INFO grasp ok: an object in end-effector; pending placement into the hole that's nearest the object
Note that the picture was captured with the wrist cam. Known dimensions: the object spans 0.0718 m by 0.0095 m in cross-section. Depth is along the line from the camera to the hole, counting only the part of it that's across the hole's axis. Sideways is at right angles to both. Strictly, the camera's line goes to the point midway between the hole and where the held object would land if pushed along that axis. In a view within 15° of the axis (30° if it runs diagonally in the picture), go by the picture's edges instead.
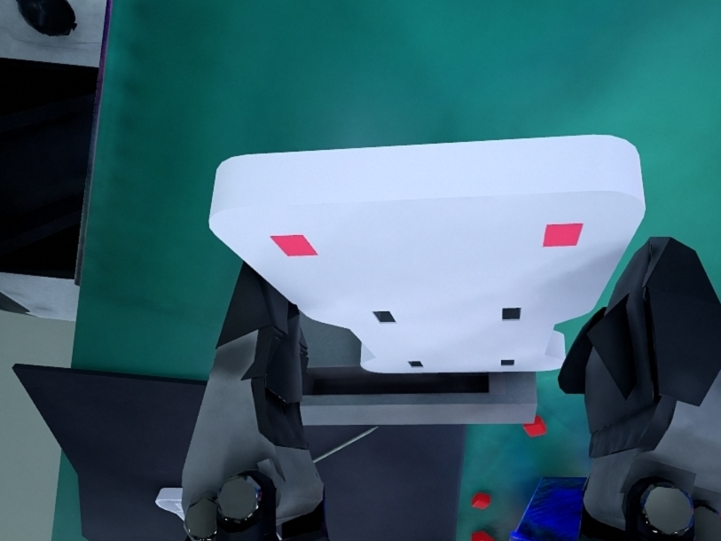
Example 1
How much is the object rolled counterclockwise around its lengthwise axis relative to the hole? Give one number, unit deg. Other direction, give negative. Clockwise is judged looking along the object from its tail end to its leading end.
0

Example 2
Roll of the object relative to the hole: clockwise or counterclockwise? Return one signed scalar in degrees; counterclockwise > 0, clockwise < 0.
0

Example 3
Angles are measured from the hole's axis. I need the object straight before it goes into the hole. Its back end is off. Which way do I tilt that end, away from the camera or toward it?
Away from the camera.

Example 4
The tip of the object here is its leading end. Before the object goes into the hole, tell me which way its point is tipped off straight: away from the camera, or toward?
Away
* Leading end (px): (463, 359)
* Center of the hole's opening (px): (391, 379)
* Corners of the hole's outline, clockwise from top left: (301, 367), (488, 363), (488, 392), (297, 395)
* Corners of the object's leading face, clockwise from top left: (380, 349), (549, 345), (551, 371), (379, 373)
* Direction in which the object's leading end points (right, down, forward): [0.10, 0.29, 0.95]
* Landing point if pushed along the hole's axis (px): (464, 361)
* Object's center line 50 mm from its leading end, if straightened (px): (448, 303)
